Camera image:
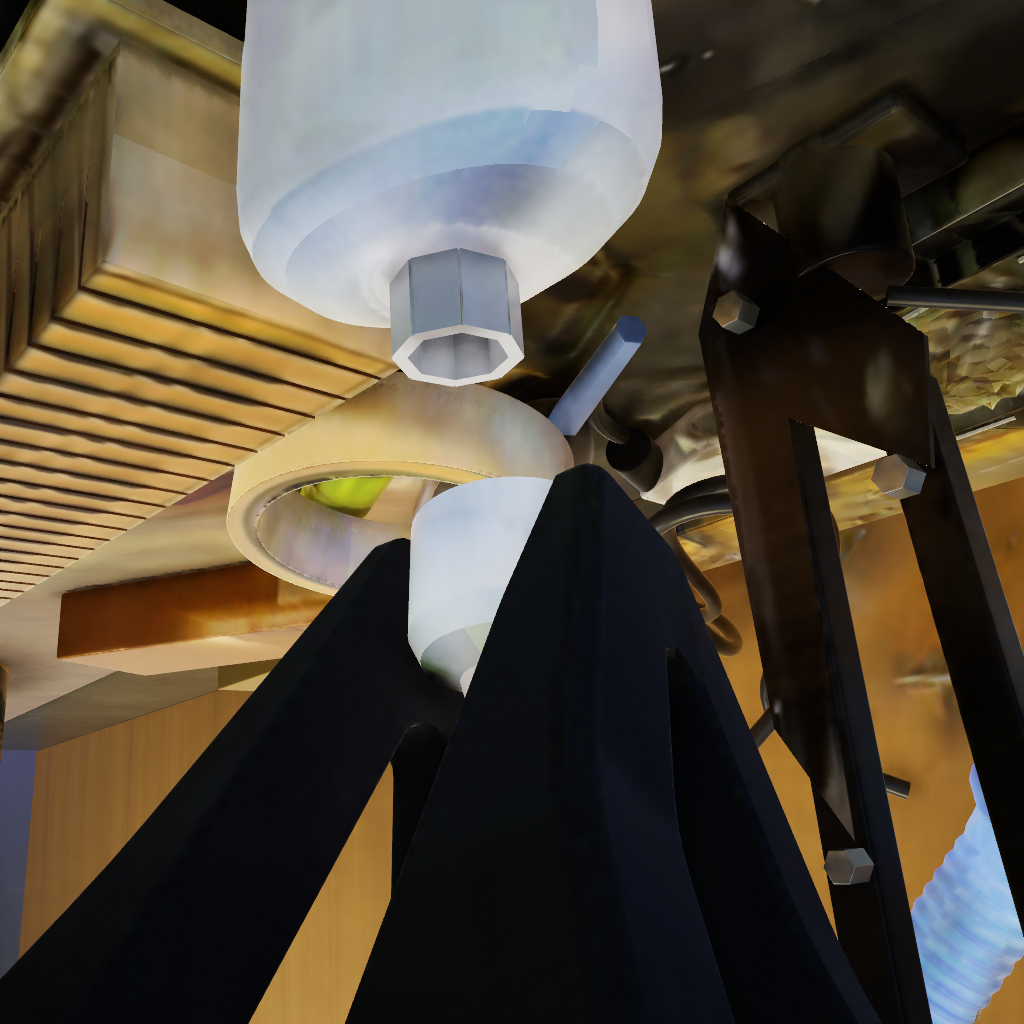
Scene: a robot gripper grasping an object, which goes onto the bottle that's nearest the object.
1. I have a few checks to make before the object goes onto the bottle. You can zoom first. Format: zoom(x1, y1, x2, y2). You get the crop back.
zoom(280, 180, 790, 690)
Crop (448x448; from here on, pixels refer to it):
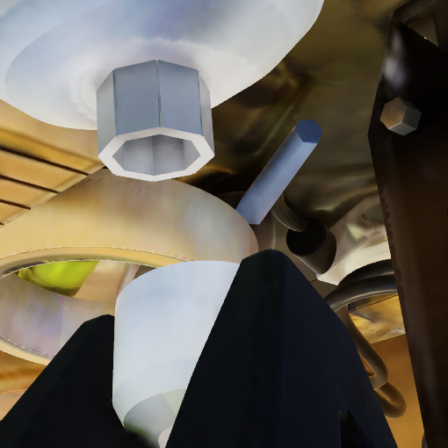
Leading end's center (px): [202, 310]
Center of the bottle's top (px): [156, 156]
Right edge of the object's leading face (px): [289, 307]
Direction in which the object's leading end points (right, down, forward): [-0.03, -0.84, 0.54]
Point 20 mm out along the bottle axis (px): [165, 337]
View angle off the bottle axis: 63°
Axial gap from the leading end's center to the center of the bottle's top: 19.0 mm
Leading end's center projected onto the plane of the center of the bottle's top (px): [191, 129]
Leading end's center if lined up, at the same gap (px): [165, 327]
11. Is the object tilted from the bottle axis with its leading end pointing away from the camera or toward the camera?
Away
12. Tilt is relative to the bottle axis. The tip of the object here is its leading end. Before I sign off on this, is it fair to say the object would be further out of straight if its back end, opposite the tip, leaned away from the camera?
No
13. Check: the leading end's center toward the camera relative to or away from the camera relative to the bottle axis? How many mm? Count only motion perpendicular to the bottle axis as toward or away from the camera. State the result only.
Toward, 5.3 mm
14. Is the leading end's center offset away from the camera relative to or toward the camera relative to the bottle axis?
Toward
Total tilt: 15°
